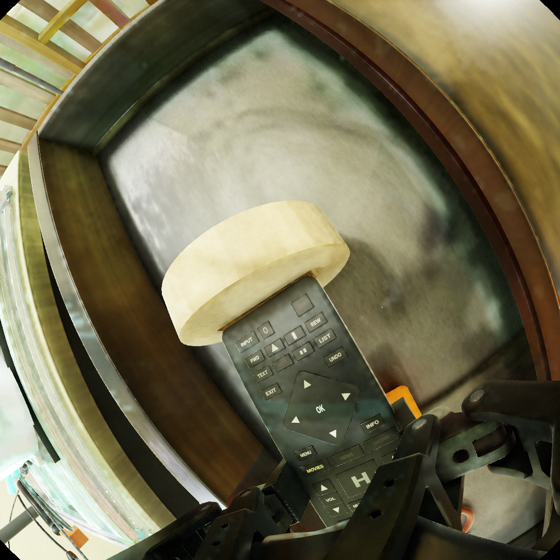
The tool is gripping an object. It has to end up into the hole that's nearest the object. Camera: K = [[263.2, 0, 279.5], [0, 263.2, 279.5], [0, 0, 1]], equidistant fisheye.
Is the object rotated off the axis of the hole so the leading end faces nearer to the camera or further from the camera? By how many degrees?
Further, 3°
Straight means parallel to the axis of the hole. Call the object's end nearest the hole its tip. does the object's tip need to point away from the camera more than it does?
no
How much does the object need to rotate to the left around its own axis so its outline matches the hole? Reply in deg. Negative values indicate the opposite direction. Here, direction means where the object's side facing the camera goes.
0
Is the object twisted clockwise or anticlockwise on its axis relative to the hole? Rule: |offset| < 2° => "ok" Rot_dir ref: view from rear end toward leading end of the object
ok
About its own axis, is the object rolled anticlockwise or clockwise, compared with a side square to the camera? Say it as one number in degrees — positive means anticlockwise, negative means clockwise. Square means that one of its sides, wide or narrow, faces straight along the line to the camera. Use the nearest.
18
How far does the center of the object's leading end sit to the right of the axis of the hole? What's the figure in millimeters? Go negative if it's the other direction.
-0.4
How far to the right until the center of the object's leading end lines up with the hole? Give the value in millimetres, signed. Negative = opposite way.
0.4
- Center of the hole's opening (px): [269, 303]
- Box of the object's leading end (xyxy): [221, 273, 312, 329]
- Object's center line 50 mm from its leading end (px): [321, 399]
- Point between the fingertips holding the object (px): [353, 442]
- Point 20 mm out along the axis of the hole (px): [289, 339]
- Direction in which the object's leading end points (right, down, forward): [-0.47, -0.81, 0.35]
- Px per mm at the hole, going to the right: 2.0
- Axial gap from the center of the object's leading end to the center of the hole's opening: 1.5 mm
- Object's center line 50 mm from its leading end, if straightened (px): [321, 398]
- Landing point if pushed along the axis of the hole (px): [267, 302]
